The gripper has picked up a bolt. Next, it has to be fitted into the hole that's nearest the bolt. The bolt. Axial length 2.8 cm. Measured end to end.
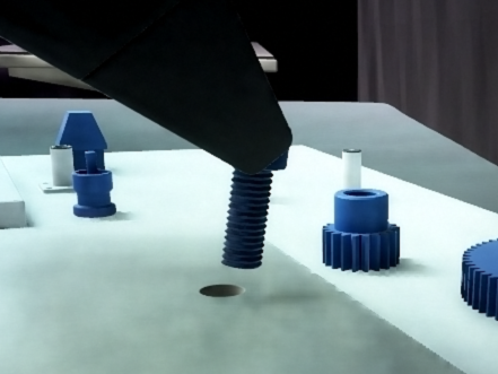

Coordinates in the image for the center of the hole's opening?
x=222, y=290
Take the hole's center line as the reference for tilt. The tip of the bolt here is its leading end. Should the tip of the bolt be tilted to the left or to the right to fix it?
The tip should be tilted to the right.
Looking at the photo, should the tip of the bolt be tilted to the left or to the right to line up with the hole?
To the right.
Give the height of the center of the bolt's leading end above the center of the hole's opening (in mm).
6 mm
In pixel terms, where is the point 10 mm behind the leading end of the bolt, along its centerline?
x=247, y=215
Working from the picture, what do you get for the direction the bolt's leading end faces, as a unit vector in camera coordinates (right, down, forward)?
[-0.17, 0.95, 0.26]
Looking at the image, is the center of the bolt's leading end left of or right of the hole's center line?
Right
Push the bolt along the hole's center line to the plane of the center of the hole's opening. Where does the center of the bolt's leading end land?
x=242, y=292
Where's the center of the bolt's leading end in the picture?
x=241, y=263
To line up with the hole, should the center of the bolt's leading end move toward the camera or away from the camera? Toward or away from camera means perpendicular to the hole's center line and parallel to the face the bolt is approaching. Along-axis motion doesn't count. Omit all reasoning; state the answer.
Away
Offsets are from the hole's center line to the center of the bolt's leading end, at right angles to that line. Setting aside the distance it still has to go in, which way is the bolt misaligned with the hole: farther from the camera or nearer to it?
Nearer
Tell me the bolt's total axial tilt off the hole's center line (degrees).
8 degrees
